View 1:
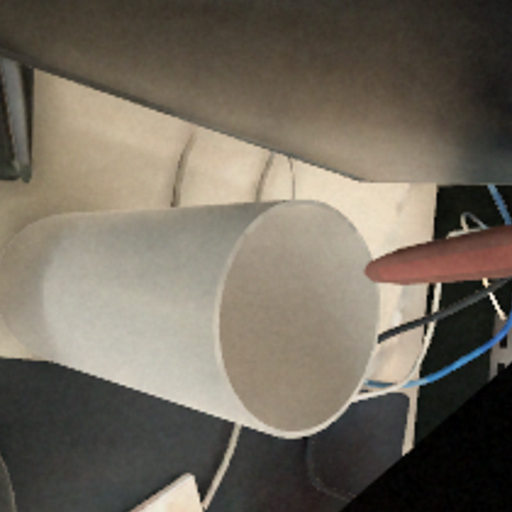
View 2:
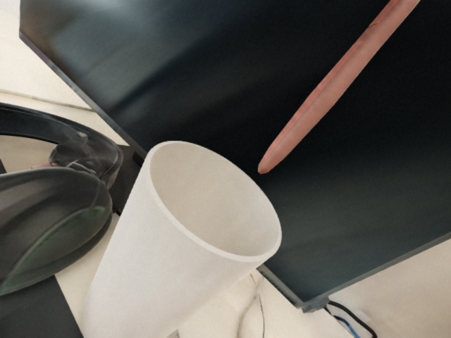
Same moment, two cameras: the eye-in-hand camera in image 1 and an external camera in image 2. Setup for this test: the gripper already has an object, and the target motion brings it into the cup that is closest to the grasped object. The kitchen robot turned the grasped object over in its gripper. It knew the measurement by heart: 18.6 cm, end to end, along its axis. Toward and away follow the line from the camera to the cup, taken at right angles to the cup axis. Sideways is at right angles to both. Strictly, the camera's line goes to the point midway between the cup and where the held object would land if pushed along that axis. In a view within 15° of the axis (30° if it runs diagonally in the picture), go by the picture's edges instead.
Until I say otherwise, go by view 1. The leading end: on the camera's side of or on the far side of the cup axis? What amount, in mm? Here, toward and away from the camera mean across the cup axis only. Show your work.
View 1: leading end at (365, 272), cup at (308, 319)
View 2: leading end at (259, 172), cup at (221, 185)
Let g be the gap along the axis, d the offset away from view 1's camera, and s the offset downward in view 1
s ≈ -16.3 mm
In view 1 it looks 15.7 mm out along the axis: 0.73 g + 0.68 d + 0.04 s = 15.7
In view 2 it looks 12.5 mm across the axis (right is positive): 0.99 d - 0.15 s = 12.5
Solving: g = 12.9 mm, d = 10.2 mm
Answer: 10.2 mm to the far side

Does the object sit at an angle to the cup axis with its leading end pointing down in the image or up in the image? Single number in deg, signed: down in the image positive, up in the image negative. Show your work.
Leading end at (365, 272)
30 mm back along its center line: (447, 259)
If it were straight, that would be at (447, 277)
The difference has a component of 17.2 px up in the image
At about 3.49 px/mm, that's 17.2 / 3.49 = 4.9 mm
Its tail end leans asin(4.9 / 30) = 9° that way, so its leading end points down in the image
Answer: 9

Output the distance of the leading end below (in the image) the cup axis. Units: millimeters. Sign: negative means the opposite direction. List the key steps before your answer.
Leading end at (365, 272), cup at (308, 319)
Gap along the axis ≈ 12.9 mm
Pushed straight in, it lands at (334, 270)
Its miss has a component of 50.9 px up in the image
Scale that way ≈ 3.13 px/mm
Offset = 50.9 / 3.13 = 16.3 mm
Answer: -16.3
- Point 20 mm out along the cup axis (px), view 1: (358, 325)
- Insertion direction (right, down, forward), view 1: [-0.81, -0.06, 0.59]
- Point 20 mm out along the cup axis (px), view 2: (244, 154)
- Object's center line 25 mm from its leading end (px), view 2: (290, 135)
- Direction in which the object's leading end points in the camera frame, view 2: [-0.60, 0.77, 0.23]
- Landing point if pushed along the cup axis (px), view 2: (245, 189)
